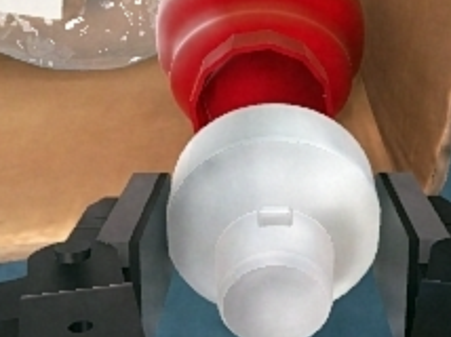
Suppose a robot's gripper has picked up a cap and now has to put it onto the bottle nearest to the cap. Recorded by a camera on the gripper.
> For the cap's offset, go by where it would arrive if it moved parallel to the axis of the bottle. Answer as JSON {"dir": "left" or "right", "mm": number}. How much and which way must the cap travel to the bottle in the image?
{"dir": "left", "mm": 2}

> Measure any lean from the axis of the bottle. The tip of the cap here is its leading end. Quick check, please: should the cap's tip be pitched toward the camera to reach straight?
No

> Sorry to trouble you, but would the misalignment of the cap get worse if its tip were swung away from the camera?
No

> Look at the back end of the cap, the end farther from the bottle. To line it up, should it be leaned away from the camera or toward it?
Toward it

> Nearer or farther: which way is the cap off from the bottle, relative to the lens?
Farther

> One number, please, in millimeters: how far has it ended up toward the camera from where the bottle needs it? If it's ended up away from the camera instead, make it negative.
-5 mm

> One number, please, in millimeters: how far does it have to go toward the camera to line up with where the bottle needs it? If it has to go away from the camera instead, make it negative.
+5 mm
